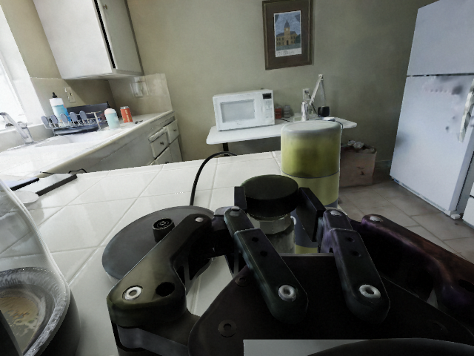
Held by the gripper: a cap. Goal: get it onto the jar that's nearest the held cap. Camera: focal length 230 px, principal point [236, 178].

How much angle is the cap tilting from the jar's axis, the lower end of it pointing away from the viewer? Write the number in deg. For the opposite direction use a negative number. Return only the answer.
+1
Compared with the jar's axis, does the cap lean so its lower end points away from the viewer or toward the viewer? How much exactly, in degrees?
1° away
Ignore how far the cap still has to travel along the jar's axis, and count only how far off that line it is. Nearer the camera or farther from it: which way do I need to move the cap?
Farther from it.
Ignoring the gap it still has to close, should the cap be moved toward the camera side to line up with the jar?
No
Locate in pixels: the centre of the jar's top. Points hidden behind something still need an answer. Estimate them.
[268, 209]
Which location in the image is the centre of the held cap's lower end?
[269, 202]
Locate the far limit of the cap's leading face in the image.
[268, 189]
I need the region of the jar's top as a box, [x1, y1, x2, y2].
[245, 198, 290, 221]
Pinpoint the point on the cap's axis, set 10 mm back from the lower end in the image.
[268, 190]
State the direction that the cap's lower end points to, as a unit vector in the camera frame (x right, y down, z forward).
[0.12, 0.91, 0.40]
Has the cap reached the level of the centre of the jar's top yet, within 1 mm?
no
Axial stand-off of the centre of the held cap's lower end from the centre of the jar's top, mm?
13.3 mm
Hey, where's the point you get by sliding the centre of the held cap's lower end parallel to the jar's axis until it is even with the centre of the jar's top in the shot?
[270, 216]
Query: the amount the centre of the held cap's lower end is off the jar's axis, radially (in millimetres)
12.2
